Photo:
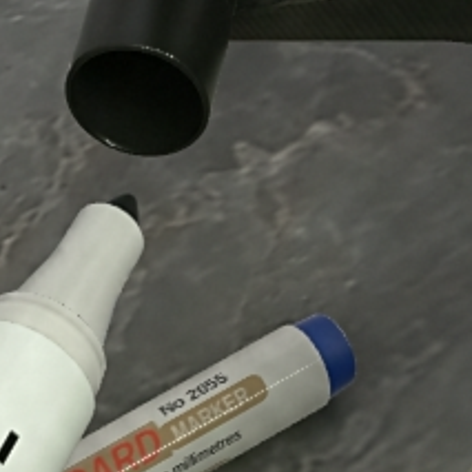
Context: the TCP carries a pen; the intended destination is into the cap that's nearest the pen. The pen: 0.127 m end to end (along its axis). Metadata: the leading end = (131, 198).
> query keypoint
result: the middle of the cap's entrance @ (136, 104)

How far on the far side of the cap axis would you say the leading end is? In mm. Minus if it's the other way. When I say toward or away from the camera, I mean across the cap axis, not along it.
+2.3
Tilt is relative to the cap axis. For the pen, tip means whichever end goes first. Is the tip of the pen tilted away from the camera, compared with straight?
Yes
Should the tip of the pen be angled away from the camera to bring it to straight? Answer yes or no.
no
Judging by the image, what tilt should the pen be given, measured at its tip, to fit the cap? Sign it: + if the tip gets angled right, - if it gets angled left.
-12°
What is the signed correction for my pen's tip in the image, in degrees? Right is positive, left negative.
-12°
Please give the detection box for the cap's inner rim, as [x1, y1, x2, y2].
[74, 52, 200, 151]
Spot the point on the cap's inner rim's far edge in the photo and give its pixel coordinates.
(124, 148)
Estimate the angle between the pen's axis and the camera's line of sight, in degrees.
46
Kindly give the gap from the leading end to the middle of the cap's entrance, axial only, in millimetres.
8.3
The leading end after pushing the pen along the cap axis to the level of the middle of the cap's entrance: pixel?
(150, 126)
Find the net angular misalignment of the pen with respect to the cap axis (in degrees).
14
